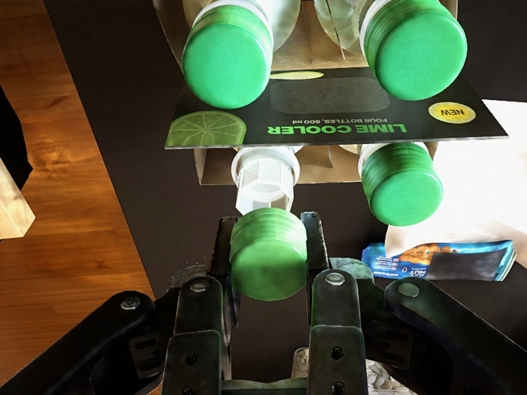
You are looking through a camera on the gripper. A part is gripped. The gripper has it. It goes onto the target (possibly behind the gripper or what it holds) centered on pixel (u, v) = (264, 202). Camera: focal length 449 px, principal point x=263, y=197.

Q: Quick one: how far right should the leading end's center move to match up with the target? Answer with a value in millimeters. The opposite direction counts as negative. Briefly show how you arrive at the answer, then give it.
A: Leading end at x=269, y=239, target at x=264, y=202
Gap along the axis ≈ 12.2 mm
Pushed straight on, it lands at x=269, y=216
Its miss has a component of 5.6 px right
Scale that way ≈ 2.8 px/mm
Offset = 5.6 / 2.8 = 2.0 mm
Answer: -2.0
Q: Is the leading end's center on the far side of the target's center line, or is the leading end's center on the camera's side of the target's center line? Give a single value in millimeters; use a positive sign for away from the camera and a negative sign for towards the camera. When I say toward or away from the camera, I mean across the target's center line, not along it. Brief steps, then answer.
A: Leading end at x=269, y=239, target at x=264, y=202
Gap along the axis ≈ 12.2 mm
Pushed straight on, it lands at x=269, y=216
Its miss has a component of 13.4 px away from the camera
Scale that way ≈ 2.17 px/mm
Offset = 13.4 / 2.17 = 6.2 mm
Answer: 6.2
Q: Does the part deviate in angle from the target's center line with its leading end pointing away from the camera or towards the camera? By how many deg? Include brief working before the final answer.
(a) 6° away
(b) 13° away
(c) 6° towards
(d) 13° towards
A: Leading end at x=269, y=239
10 mm back along its center line: x=269, y=257
If it were straight, that would be at x=268, y=260
The difference has a component of 2.5 px towards the camera
At about 2.2 px/mm, that's 2.5 / 2.2 = 1.1 mm
Its back end leans asin(1.1 / 10) = 6° that way, so its leading end points away from the camera
Answer: a
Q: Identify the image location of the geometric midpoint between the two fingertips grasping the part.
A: x=271, y=236
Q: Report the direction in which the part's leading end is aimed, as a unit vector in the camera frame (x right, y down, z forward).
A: [0.02, -0.52, 0.86]
